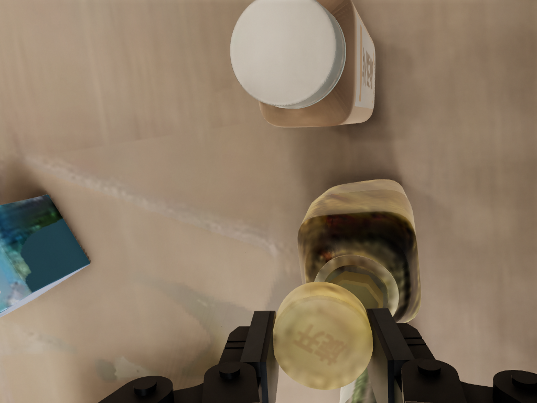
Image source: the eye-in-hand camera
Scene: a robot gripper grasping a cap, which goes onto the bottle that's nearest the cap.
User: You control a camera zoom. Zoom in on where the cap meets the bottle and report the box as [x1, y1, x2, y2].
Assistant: [180, 190, 380, 390]
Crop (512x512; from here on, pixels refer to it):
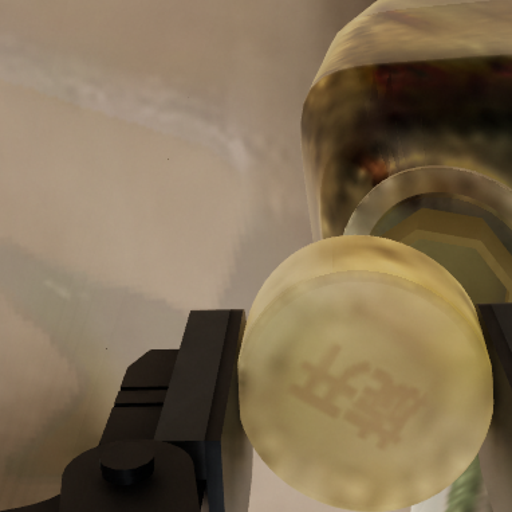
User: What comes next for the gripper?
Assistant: Tilt the cap's back end 9° left and 8° farther from the camera, pivoting on its leading end. Move the cap 0.89 cm right and 0.67 cm farther from the camera. Then slide it straight on.
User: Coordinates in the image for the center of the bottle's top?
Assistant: (438, 305)
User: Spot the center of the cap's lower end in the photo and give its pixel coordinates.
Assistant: (362, 347)
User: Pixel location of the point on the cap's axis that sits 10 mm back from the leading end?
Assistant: (366, 376)
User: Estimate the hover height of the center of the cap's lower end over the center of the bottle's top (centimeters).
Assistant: 3.49
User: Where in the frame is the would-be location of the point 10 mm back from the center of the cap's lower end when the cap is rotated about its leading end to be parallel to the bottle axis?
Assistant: (351, 383)
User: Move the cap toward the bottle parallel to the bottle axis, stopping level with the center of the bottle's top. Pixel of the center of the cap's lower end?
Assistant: (390, 250)
